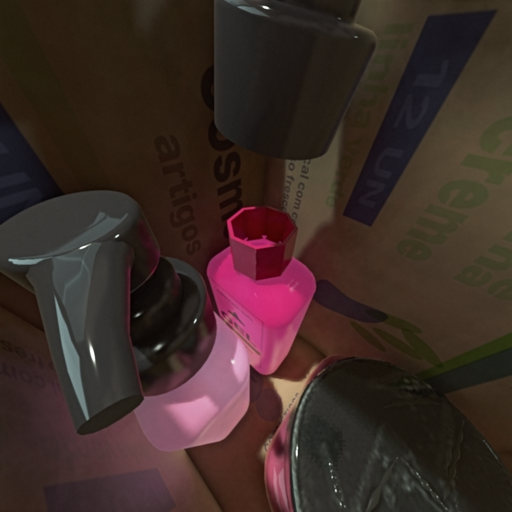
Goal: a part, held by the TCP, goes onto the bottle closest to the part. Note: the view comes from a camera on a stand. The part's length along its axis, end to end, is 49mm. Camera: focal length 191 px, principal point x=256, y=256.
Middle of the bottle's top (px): x=261, y=224
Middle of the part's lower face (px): x=273, y=128
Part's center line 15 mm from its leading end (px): x=289, y=59
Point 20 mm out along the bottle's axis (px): x=263, y=176
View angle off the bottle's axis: 53°
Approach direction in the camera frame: [-0.01, 0.69, 0.72]
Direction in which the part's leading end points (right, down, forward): [-0.17, 0.58, 0.80]
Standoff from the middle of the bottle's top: 33.1 mm
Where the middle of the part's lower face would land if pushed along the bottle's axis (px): x=267, y=219
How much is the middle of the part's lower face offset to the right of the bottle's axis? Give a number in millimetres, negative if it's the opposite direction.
+2.3
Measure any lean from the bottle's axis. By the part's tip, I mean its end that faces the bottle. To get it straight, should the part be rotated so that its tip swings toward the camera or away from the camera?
Toward the camera
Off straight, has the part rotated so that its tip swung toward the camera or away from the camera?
Away from the camera
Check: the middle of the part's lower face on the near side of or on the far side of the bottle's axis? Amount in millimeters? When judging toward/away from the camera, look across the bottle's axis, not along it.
3.5 mm to the far side
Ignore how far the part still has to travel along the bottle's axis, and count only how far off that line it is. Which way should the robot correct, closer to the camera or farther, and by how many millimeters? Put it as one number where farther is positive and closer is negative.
-3.5 mm
